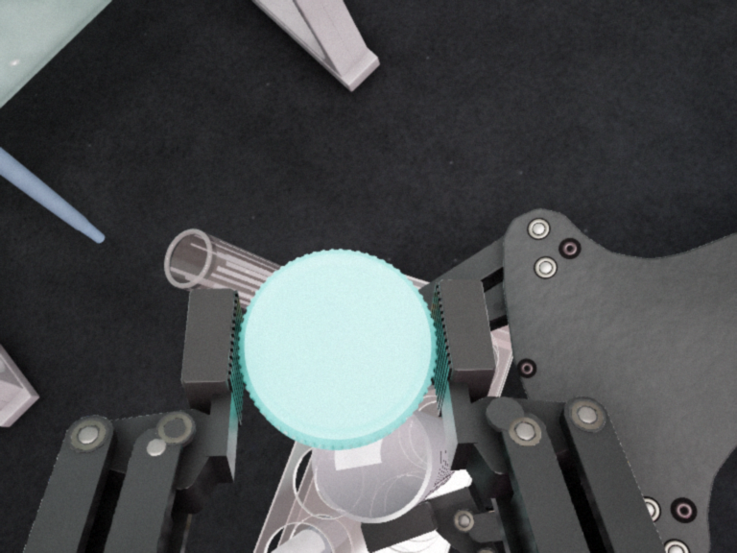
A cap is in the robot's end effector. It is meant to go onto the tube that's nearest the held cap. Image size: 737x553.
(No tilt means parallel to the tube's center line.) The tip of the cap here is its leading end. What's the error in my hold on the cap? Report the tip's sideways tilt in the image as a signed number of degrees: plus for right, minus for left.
-14°
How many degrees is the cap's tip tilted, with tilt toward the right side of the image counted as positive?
-14°
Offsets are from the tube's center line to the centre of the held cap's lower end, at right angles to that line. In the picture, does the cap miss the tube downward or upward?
It misses upward in the picture.
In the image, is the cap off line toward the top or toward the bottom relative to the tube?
Toward the top
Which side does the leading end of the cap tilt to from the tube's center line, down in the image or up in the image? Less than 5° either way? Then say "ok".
ok
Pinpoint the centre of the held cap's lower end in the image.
(337, 354)
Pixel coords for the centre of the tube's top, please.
(370, 458)
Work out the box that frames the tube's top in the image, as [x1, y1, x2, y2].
[311, 396, 431, 523]
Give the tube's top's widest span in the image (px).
127
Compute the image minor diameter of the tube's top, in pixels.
120
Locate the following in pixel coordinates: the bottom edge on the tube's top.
(370, 524)
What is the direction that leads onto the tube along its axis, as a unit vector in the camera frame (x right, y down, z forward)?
[0.19, 0.23, 0.95]
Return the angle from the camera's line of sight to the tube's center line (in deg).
11
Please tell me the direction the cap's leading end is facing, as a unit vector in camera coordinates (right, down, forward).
[-0.05, 0.23, 0.97]
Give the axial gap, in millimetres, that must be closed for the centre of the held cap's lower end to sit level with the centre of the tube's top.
Unclear when looking along the axis: about 28 to 45 mm. A side view would help.
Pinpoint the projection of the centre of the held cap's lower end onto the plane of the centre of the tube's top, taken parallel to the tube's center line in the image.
(373, 373)
